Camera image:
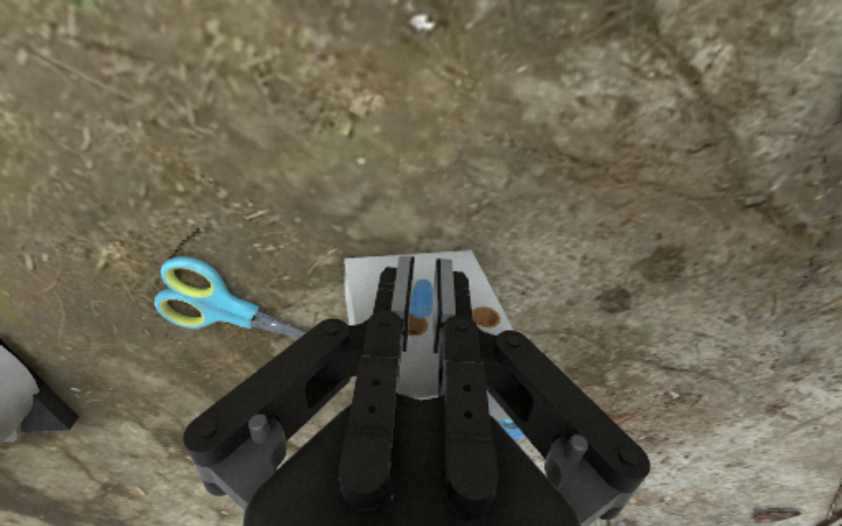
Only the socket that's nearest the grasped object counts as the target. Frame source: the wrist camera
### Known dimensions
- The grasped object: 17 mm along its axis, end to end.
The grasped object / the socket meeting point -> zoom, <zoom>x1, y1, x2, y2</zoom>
<zoom>330, 230, 500, 400</zoom>
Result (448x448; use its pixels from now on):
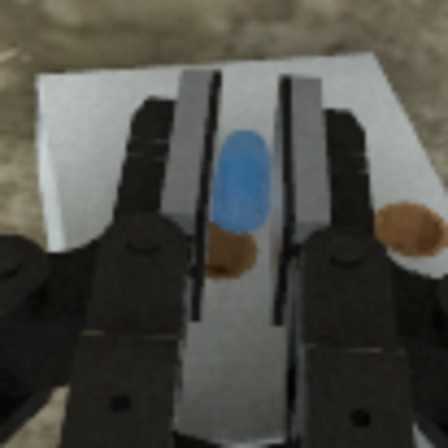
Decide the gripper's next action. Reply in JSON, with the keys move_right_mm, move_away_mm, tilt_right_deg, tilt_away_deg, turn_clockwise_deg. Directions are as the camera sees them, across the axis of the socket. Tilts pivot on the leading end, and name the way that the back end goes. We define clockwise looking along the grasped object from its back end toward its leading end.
{"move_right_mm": -3.1, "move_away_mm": -2.0, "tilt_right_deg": 1, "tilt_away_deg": 5, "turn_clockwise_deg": 0}
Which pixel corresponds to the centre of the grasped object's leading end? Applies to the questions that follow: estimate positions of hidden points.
(238, 210)
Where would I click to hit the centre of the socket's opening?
(217, 249)
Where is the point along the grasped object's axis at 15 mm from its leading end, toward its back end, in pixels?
(244, 152)
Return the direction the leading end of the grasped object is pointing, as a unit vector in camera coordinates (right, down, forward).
[-0.07, 0.74, 0.67]
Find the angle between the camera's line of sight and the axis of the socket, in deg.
44°
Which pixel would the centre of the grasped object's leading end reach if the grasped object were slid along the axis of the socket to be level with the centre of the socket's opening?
(234, 243)
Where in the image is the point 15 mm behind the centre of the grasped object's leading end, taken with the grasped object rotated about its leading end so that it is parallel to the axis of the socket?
(246, 148)
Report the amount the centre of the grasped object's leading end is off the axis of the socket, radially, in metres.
0.004 m
